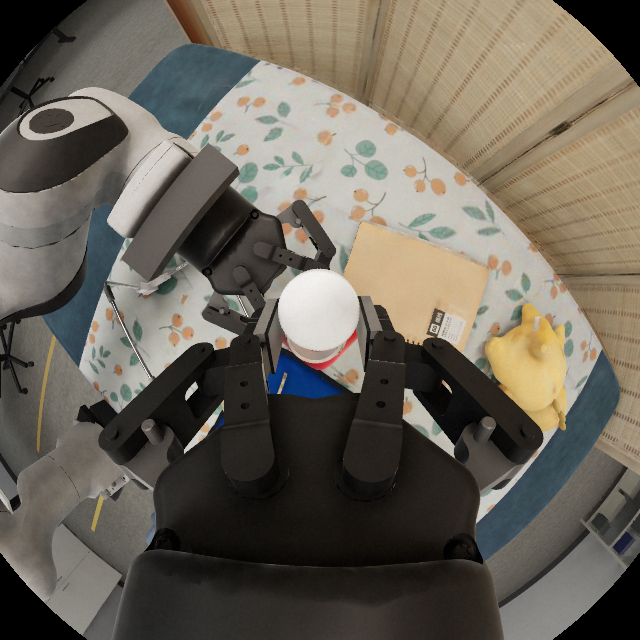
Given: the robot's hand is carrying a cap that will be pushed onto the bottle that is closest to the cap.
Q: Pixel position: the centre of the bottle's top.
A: [315, 335]
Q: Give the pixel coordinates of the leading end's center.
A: [319, 306]
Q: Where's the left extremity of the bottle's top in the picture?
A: [286, 335]
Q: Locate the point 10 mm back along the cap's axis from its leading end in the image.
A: [319, 309]
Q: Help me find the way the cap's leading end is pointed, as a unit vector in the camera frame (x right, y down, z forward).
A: [0.02, -0.22, 0.98]
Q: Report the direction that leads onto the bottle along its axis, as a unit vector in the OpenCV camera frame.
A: [0.03, -0.11, 0.99]
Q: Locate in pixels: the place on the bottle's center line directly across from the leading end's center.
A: [314, 337]
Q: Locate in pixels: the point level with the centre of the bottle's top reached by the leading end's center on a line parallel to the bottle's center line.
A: [319, 305]
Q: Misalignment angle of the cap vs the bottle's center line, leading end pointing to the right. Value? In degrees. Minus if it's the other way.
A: -1
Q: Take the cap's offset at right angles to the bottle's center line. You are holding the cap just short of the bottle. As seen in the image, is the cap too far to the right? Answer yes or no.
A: Yes
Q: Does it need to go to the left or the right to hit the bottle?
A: left
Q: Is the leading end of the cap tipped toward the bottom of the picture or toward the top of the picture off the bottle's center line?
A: Up
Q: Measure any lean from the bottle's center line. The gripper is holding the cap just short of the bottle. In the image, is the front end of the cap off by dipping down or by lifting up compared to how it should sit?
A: up
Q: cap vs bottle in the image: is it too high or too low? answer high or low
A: high
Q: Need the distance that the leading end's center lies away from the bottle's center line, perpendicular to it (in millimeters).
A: 17.3 mm
